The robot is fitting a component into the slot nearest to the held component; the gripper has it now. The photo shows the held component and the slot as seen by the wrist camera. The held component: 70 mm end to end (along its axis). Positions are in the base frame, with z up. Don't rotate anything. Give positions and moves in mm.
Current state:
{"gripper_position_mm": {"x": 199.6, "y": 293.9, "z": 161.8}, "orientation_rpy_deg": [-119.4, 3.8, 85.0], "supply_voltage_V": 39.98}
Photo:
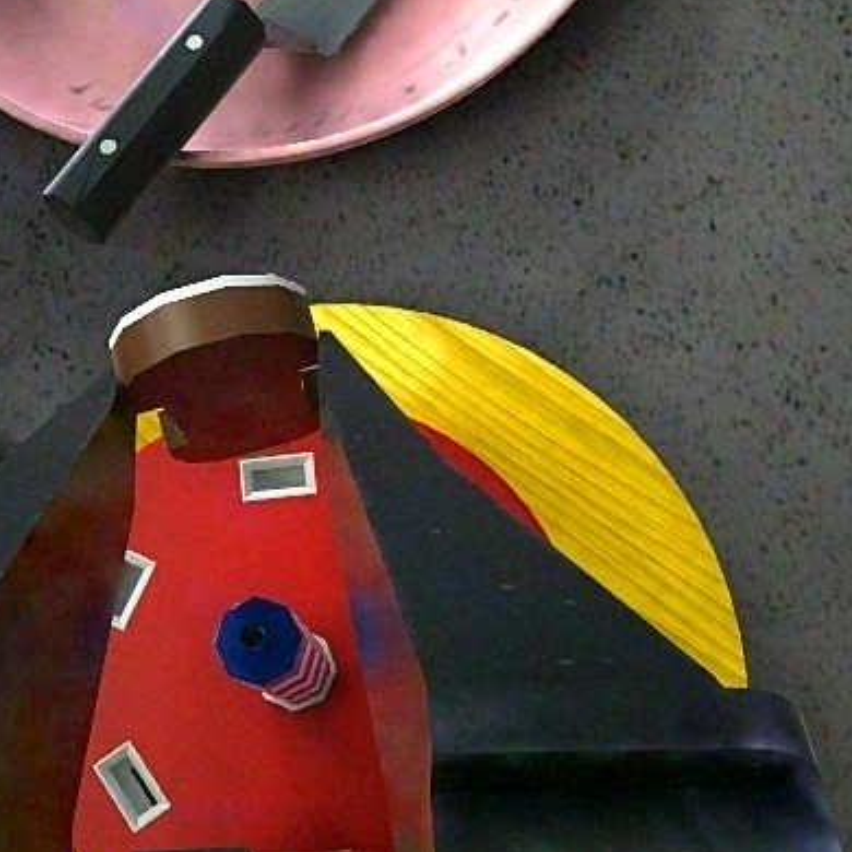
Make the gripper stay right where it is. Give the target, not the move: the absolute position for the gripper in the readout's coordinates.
{"x": 199.6, "y": 293.9, "z": 161.8}
